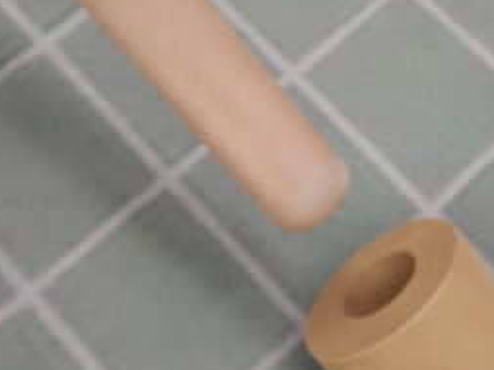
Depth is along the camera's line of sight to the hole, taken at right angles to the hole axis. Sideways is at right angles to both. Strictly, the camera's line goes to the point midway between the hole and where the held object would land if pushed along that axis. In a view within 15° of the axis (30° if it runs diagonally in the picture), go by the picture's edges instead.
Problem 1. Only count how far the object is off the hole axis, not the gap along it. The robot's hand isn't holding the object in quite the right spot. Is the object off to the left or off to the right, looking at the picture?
It's off to the right.

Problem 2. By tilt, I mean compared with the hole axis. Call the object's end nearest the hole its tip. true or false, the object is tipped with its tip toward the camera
true

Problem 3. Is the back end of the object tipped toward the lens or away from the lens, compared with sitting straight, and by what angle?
Away from the lens, 6°

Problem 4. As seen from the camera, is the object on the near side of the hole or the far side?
near
